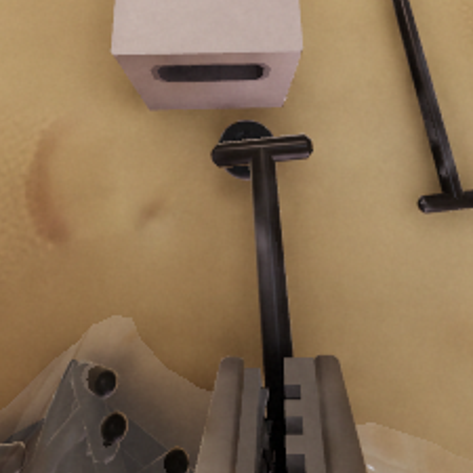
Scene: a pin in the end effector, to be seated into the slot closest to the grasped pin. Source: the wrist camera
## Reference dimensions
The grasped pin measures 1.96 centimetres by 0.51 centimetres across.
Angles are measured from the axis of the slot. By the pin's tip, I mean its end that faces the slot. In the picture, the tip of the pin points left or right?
left
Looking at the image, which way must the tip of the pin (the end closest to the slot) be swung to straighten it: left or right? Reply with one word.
right
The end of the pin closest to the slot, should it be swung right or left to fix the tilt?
It should be swung right.
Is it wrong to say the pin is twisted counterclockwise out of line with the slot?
No
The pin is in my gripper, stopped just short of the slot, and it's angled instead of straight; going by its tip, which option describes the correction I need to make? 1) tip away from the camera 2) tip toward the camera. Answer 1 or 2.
2
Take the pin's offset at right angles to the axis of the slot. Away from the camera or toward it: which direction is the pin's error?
Toward the camera.
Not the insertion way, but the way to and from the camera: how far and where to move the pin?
6.9 mm farther from the camera
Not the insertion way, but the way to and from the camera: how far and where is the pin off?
6.9 mm too close to the camera
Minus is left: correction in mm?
-10.0 mm
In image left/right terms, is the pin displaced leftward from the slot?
No
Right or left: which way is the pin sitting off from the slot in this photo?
right
